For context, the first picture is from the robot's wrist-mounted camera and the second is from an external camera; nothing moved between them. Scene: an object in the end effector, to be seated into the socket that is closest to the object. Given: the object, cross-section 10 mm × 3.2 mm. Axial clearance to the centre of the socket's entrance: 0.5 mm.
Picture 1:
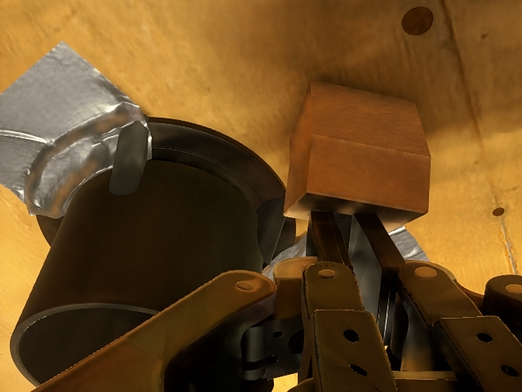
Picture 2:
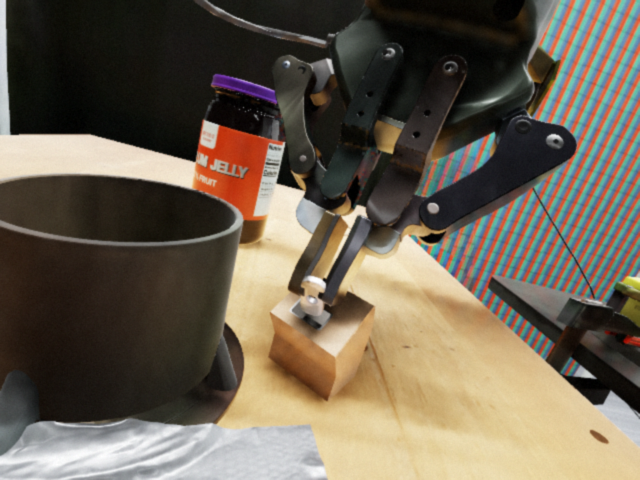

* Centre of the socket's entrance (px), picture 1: (336, 216)
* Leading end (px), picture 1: (338, 218)
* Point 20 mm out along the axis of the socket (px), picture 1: (330, 279)
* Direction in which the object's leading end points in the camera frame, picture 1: [0.02, -0.96, 0.28]
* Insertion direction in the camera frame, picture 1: [0.13, -0.95, 0.28]
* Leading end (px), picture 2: (311, 312)
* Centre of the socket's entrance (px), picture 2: (310, 312)
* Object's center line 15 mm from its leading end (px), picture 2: (313, 292)
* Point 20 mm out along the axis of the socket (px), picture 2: (307, 284)
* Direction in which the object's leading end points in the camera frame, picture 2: [-0.06, 0.69, 0.72]
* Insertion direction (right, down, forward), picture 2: [0.04, 0.73, 0.69]
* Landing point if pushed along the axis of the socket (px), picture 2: (311, 312)
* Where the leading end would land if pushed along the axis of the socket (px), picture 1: (338, 216)
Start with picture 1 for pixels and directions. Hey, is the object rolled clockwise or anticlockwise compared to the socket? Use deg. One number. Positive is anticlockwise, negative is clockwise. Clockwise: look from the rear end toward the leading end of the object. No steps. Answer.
+19.2
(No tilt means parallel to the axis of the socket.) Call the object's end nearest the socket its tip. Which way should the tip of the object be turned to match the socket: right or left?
Right
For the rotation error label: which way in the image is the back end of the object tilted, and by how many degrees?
Right, 6.5°
